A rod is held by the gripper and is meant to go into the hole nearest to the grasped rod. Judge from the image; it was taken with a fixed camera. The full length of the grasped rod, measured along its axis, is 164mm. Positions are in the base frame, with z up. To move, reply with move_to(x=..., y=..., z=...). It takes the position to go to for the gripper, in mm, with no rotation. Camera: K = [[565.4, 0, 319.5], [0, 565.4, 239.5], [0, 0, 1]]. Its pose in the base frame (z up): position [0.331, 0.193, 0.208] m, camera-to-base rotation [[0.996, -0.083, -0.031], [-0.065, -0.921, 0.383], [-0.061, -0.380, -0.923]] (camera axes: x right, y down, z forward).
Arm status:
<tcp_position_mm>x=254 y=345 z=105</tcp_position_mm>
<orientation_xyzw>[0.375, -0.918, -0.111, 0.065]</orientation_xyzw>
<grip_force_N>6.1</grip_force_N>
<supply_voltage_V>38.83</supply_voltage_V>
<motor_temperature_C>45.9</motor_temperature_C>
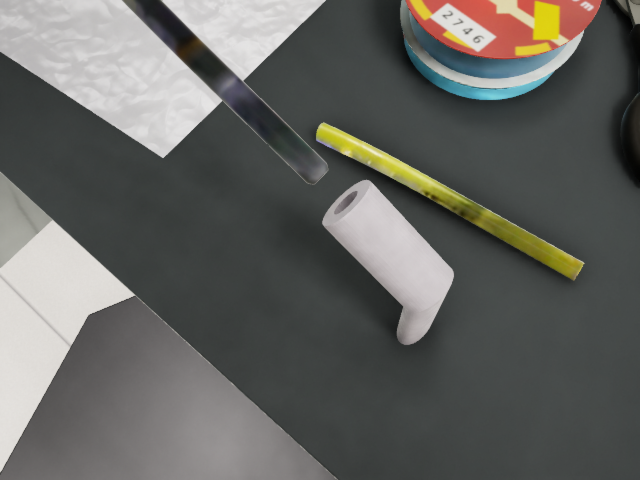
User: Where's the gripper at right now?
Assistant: x=254 y=345 z=105
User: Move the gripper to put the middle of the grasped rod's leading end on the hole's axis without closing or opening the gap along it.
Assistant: move_to(x=254, y=345, z=105)
